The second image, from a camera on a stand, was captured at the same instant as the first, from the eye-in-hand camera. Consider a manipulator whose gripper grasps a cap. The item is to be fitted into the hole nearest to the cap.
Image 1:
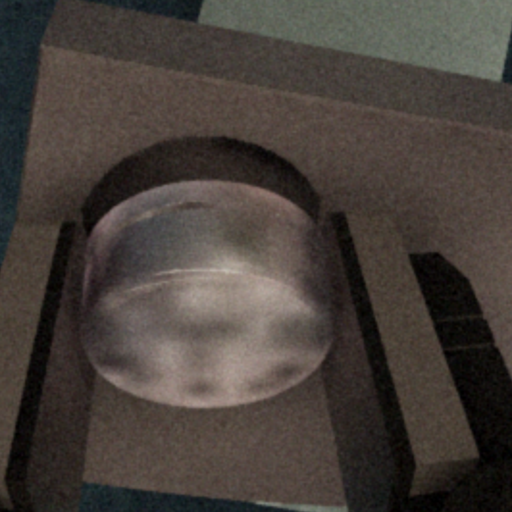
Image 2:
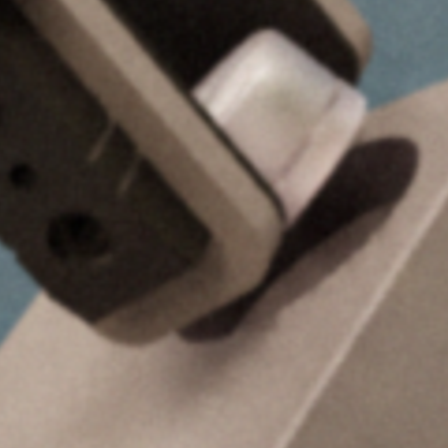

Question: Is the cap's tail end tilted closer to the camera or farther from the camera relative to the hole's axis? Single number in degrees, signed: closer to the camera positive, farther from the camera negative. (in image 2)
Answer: -8

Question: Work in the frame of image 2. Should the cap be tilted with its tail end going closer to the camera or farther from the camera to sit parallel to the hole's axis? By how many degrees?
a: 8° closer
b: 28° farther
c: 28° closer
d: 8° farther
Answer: a

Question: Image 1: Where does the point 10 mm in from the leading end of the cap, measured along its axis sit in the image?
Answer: (207, 334)

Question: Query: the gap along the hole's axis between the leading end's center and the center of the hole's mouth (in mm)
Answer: 4.0 mm

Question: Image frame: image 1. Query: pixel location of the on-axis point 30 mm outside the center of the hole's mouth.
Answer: (212, 434)

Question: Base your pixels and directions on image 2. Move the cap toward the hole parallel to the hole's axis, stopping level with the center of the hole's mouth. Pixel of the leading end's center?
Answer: (298, 237)

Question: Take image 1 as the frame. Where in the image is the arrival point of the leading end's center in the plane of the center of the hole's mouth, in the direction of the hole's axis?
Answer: (204, 243)

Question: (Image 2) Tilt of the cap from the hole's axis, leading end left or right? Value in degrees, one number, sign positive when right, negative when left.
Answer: 11

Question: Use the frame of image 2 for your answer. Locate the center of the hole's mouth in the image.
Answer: (294, 238)

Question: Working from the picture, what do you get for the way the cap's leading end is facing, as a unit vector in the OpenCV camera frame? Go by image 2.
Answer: [0.76, 0.63, 0.14]

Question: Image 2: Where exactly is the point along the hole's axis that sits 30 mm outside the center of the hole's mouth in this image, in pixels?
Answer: (110, 10)

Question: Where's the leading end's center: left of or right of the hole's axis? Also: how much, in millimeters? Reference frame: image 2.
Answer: right, 0.3 mm

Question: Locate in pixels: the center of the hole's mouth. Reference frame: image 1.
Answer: (202, 247)

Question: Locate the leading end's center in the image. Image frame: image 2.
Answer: (274, 207)

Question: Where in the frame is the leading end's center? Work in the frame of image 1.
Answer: (205, 263)

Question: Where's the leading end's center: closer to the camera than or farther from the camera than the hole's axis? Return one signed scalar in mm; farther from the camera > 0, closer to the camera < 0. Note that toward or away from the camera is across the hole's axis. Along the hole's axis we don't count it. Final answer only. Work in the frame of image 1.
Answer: -0.5
